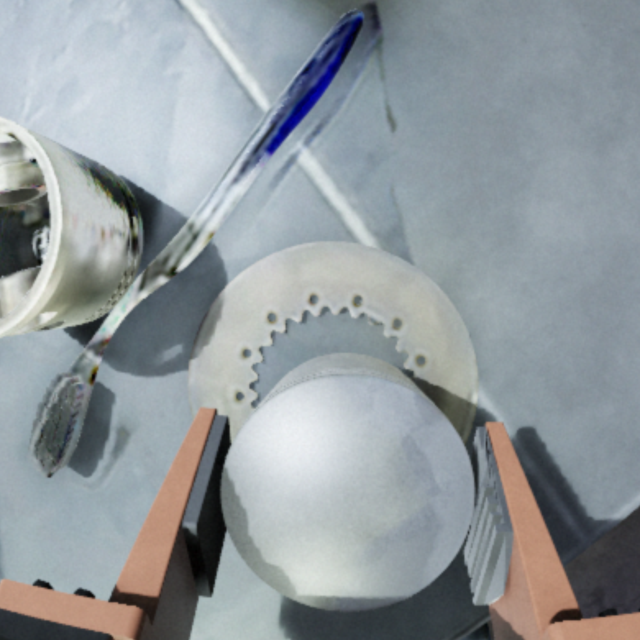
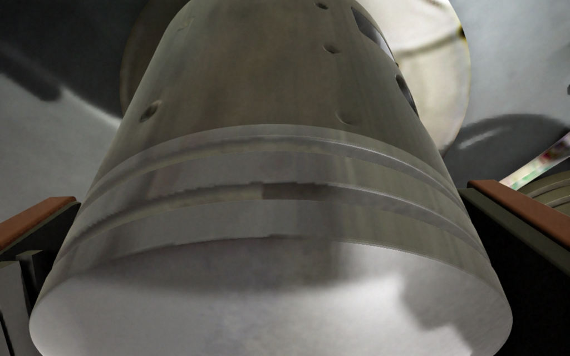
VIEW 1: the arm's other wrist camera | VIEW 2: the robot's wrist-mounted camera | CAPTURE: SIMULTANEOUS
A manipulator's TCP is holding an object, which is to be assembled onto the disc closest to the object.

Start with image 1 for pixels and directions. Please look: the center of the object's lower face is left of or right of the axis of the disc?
right
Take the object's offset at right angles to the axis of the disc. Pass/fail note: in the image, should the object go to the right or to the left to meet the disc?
To the left
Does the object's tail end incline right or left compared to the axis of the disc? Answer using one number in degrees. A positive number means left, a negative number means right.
0
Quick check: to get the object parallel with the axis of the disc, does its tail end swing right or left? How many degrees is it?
0 degrees
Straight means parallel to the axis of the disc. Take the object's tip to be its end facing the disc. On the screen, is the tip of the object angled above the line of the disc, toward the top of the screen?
No
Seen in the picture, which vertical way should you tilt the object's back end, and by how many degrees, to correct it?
Down, 3°
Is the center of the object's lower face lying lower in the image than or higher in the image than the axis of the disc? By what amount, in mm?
15.3 mm lower
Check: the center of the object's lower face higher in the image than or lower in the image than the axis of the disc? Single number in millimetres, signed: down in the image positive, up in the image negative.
15.3
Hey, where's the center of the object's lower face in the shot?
[346, 441]
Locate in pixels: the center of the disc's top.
[332, 390]
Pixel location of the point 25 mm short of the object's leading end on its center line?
[346, 461]
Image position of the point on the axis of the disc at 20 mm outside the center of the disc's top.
[330, 402]
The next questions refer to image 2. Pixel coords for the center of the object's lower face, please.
[275, 99]
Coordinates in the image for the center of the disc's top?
[295, 128]
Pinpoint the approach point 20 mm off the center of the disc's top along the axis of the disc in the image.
[299, 175]
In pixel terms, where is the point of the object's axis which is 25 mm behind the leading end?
[275, 171]
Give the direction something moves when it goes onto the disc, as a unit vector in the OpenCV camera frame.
[-0.02, -0.69, 0.73]
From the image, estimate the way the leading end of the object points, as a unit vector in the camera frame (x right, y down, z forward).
[-0.02, -0.72, 0.69]
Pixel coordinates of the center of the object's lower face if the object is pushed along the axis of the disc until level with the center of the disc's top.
[274, 82]
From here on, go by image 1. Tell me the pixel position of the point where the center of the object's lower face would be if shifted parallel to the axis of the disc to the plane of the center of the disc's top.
[346, 435]
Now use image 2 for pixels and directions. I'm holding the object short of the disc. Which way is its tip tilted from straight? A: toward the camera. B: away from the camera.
A
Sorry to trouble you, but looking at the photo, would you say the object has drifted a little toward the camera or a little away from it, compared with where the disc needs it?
toward
